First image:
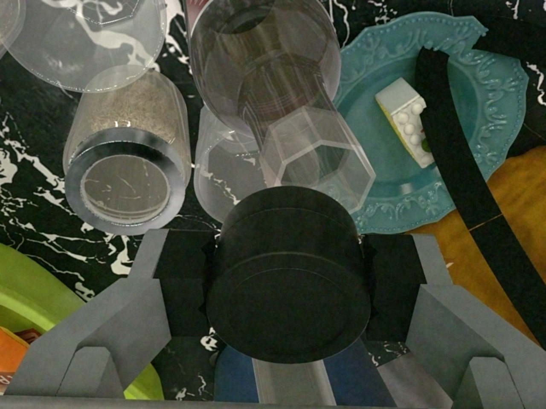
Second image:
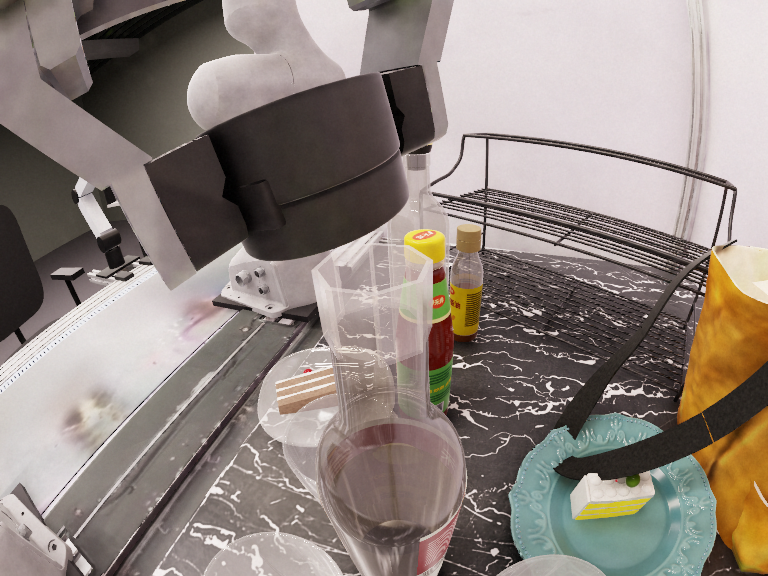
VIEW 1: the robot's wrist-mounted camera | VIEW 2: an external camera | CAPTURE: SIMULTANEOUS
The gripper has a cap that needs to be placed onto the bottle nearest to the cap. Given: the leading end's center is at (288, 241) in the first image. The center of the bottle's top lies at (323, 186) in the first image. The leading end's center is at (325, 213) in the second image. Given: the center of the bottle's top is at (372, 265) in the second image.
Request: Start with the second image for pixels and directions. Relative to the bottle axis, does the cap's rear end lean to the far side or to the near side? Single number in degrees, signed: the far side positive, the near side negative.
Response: -5
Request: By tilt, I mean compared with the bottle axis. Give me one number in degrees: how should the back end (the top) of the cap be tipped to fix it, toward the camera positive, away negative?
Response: -5°
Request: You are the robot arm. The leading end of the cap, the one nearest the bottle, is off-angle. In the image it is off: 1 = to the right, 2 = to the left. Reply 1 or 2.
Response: 1
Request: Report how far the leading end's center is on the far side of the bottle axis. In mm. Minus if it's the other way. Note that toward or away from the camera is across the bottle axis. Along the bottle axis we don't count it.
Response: -10
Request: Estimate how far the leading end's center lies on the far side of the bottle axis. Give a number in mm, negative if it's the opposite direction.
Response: -10
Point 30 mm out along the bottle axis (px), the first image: (359, 263)
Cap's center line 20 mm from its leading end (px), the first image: (287, 303)
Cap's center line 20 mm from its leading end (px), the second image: (290, 114)
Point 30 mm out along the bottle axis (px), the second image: (361, 137)
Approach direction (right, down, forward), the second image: [0.06, 0.87, 0.49]
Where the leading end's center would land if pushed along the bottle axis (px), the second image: (335, 289)
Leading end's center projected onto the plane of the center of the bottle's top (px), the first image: (276, 201)
